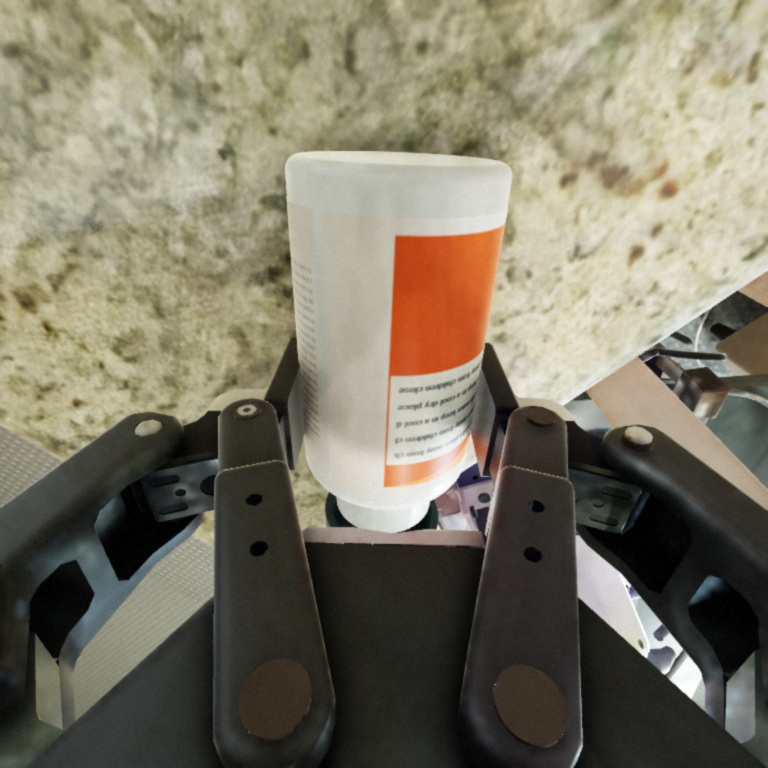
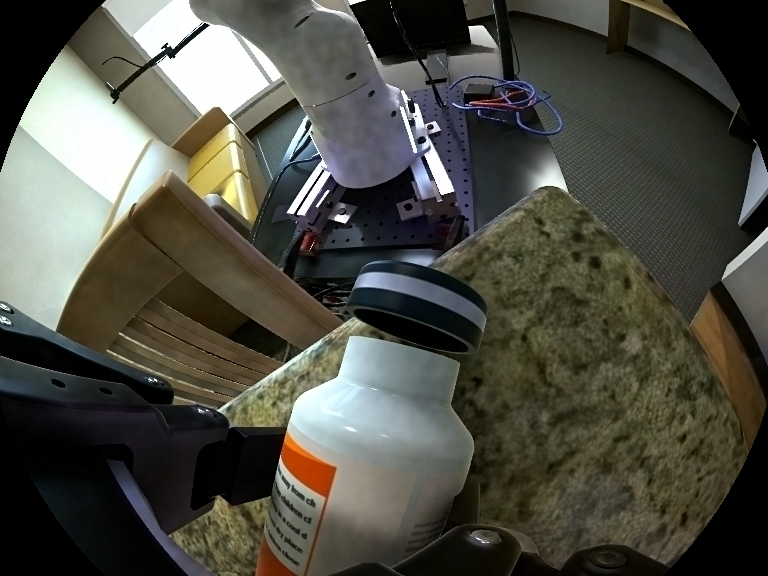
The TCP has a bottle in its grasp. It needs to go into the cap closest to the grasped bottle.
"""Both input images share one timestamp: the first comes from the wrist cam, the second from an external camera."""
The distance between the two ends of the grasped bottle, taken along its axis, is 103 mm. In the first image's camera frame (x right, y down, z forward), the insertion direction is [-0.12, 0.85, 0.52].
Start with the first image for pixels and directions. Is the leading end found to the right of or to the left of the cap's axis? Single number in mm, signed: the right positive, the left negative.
-0.4
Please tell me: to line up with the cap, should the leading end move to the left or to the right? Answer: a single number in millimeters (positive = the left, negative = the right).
-0.4
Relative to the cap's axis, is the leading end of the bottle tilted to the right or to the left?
Right
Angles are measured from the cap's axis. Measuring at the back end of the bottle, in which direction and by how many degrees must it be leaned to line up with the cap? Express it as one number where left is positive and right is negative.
-5°
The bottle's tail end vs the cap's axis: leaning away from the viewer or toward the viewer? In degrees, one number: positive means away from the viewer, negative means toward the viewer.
0
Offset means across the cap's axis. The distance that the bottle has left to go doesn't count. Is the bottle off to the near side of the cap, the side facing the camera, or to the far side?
near
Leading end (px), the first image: (383, 496)
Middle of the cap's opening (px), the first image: (382, 506)
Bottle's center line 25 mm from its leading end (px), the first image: (386, 437)
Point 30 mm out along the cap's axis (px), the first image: (394, 439)
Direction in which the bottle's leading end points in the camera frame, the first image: [-0.04, 0.86, 0.51]
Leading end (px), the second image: (404, 352)
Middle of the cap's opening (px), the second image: (410, 333)
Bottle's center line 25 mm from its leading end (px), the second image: (381, 438)
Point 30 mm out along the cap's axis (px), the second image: (374, 431)
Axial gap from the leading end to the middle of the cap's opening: 6.0 mm
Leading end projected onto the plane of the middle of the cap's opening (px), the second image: (411, 332)
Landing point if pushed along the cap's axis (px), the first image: (381, 508)
